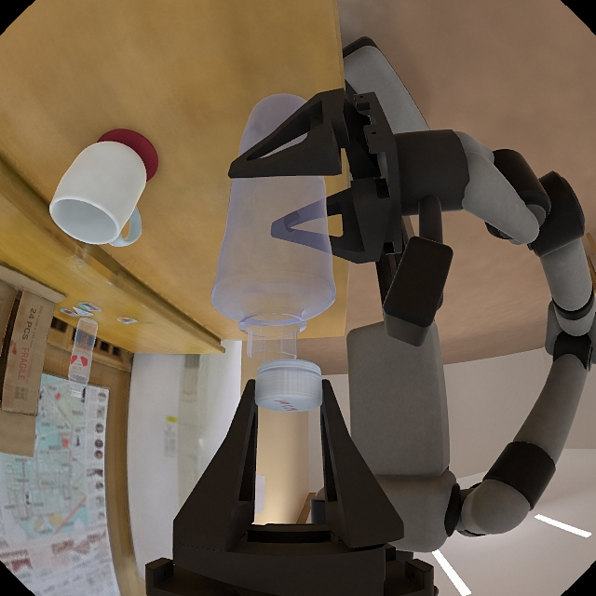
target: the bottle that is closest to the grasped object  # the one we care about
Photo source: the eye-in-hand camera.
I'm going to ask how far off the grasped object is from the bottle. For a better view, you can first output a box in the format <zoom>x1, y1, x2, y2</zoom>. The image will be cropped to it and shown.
<zoom>230, 290, 380, 440</zoom>
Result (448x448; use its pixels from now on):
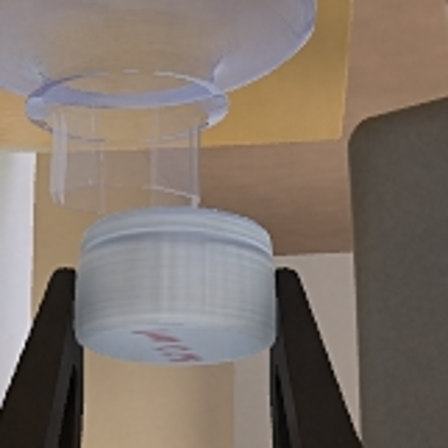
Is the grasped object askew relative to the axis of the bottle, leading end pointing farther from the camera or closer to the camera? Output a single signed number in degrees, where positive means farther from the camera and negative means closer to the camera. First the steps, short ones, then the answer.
If it were straight, the grasped object would be seen about 81° from end-on
It's seen about 70° from end-on
Its back end leans 81 - 70 = 11° closer to the camera, so its leading end points farther from the camera
Answer: +11
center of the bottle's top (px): (125, 202)
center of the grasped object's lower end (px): (176, 241)
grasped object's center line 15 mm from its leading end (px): (175, 326)
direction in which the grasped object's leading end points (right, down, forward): [0.00, -0.81, 0.58]
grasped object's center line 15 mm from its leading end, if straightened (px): (176, 329)
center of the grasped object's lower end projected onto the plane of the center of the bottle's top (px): (176, 199)
